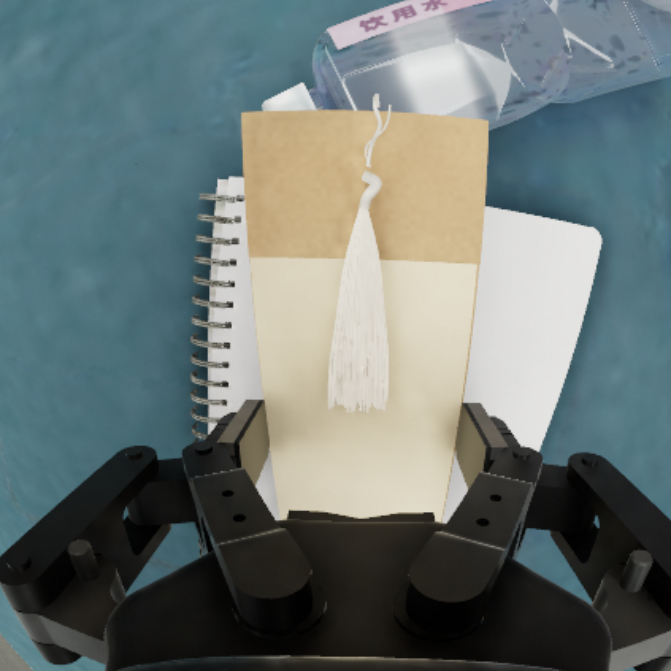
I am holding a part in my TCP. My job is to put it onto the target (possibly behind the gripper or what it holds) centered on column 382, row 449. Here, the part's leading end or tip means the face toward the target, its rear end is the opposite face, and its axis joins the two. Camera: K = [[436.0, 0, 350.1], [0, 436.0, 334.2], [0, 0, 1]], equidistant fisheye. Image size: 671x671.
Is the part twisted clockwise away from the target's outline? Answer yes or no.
No
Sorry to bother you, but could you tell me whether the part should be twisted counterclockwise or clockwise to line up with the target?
Clockwise
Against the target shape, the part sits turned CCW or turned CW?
CCW
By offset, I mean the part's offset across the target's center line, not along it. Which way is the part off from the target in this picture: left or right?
left
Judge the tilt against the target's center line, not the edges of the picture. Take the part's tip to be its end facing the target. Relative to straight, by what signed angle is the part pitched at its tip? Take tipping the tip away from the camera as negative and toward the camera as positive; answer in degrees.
+11°
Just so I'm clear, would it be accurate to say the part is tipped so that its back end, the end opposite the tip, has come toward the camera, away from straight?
No
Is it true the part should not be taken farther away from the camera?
No
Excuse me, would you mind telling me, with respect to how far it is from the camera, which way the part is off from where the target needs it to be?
Too near the camera
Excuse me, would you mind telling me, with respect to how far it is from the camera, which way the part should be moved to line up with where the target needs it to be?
Farther from the camera
